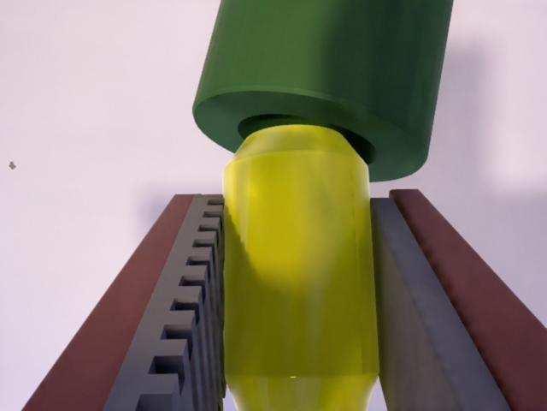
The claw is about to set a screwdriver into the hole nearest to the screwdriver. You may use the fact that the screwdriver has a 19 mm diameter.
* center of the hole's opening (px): [306, 144]
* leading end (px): [293, 141]
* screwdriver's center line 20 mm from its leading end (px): [299, 294]
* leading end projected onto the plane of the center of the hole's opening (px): [299, 113]

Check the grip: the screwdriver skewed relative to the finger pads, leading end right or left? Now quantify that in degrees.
0°

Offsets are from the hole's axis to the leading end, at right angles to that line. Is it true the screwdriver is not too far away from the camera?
Yes

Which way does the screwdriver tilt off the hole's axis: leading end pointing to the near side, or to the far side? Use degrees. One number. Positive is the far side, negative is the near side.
1

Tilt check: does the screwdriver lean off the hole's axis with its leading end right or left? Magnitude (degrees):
14° left

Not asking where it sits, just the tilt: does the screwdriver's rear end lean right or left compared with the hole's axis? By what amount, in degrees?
14° right
